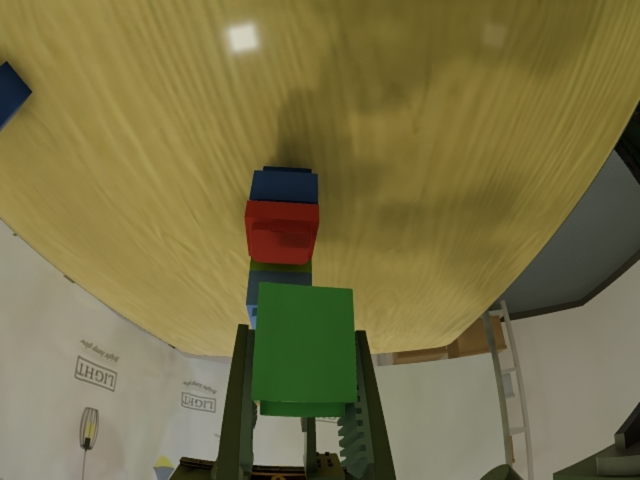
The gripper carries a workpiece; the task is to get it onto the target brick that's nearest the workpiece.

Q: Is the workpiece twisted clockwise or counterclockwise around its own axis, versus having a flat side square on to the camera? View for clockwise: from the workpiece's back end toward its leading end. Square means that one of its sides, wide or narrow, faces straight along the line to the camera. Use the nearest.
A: Clockwise

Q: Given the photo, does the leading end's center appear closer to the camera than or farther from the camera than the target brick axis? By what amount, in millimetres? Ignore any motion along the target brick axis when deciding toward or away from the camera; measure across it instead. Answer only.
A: Closer, 8.5 mm

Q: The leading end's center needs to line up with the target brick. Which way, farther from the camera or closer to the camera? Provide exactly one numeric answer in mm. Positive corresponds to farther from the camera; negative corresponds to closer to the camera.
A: 8.5

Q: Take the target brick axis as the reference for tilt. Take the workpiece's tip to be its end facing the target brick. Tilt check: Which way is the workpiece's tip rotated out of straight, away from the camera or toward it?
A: The tip is rotated 2° toward the camera.

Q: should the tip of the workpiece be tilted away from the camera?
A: yes

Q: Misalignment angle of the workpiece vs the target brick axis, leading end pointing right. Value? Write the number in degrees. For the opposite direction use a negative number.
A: 1

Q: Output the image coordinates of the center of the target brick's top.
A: (280, 249)

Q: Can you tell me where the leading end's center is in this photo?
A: (301, 302)

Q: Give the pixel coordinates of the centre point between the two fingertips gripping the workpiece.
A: (299, 346)

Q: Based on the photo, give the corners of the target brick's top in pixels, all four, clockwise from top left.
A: (248, 229), (313, 233), (307, 265), (252, 262)

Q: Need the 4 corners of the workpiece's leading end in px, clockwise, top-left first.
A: (259, 281), (352, 288), (333, 317), (259, 312)

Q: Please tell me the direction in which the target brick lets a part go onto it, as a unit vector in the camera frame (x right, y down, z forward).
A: [-0.01, -0.83, 0.56]

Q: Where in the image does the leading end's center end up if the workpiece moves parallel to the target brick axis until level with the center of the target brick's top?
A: (302, 239)

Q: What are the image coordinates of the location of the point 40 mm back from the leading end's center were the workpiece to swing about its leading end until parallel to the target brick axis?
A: (300, 407)
